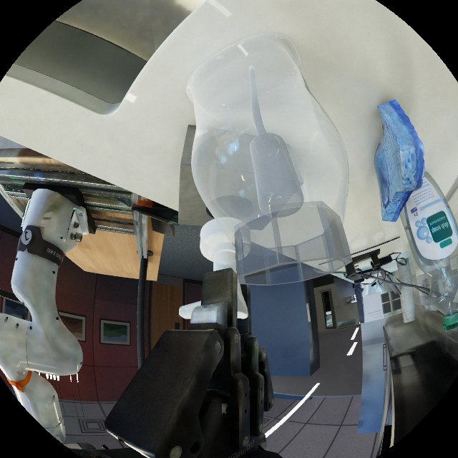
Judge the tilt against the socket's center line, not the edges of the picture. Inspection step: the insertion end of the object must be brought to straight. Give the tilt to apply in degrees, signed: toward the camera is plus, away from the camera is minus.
16.8°
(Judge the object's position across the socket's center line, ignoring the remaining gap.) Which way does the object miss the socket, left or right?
left
